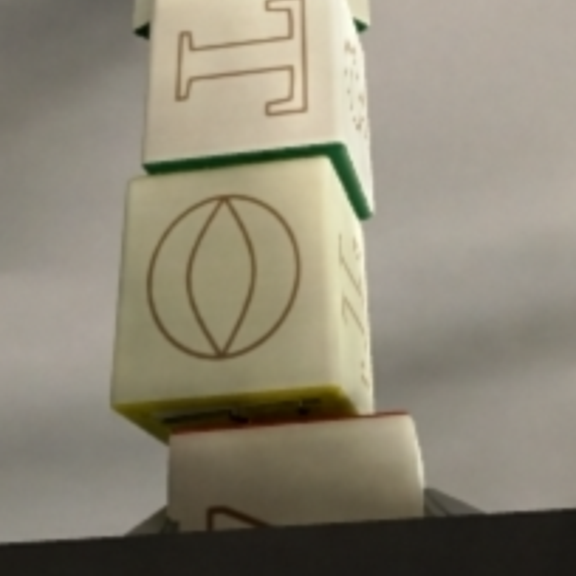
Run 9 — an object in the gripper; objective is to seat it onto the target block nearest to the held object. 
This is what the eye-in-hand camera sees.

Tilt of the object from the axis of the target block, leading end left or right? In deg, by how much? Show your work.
Leading end at (303, 442)
10 mm back along its center line: (307, 532)
If it were straight, that would be at (305, 532)
The difference has a component of 1.6 px right
At about 7.92 px/mm, that's 1.6 / 7.92 = 0.2 mm
Its back end leans asin(0.2 / 10) = 1° that way, so its leading end points left
Final answer: 1° left
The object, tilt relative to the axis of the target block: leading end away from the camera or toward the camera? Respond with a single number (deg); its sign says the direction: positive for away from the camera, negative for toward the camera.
0
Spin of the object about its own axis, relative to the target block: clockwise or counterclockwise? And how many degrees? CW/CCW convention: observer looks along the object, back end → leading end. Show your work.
Across its leading end, its midline runs from (191, 452) to (416, 432)
Matched to the target block, that would run from (193, 454) to (416, 431)
So it's rolled about 5° clockwise
Final answer: 5° clockwise
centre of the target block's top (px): (249, 425)
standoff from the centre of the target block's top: 2.2 mm
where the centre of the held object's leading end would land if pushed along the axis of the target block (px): (302, 423)
